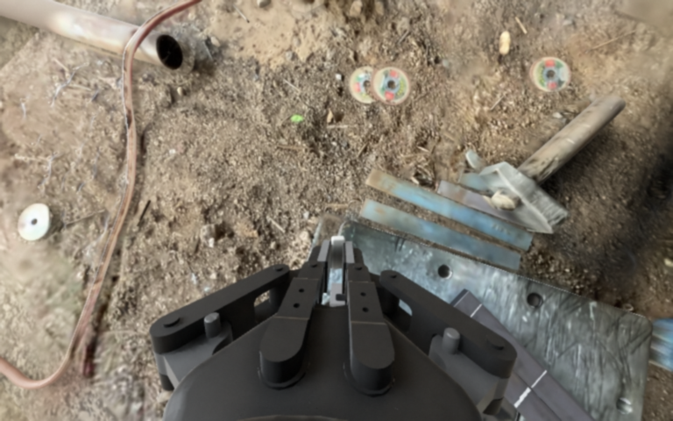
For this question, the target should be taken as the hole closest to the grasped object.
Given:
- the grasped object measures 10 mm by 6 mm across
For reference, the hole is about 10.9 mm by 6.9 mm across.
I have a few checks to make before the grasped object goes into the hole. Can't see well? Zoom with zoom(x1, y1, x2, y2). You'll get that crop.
zoom(290, 220, 390, 320)
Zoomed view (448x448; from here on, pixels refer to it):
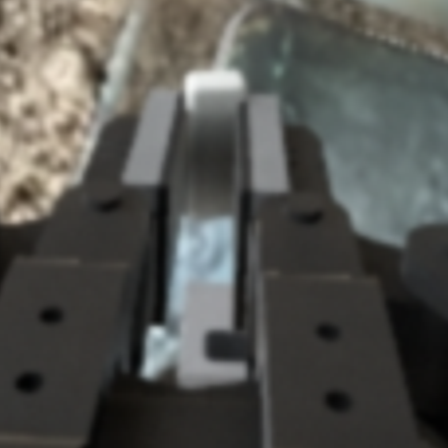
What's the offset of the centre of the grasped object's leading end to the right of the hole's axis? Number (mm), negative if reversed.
-6.0
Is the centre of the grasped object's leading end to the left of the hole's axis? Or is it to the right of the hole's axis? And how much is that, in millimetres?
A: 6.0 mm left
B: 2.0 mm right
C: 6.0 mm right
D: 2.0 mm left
A
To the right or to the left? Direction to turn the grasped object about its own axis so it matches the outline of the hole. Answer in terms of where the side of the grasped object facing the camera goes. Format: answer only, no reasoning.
left
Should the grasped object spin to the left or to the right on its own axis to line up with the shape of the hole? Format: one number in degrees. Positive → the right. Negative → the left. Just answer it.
-12
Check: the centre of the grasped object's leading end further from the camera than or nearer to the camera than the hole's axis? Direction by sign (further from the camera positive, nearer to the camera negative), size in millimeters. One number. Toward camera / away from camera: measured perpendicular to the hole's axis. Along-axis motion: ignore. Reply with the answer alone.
5.9
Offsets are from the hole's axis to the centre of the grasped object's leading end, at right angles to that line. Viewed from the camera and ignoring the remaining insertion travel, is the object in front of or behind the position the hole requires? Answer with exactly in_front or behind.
behind
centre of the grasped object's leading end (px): [210, 211]
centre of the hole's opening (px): [235, 346]
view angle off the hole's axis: 44 degrees
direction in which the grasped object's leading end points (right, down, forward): [-0.03, 0.92, 0.39]
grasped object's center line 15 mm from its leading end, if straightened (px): [214, 141]
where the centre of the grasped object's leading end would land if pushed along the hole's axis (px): [205, 320]
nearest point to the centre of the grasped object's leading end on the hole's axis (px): [243, 235]
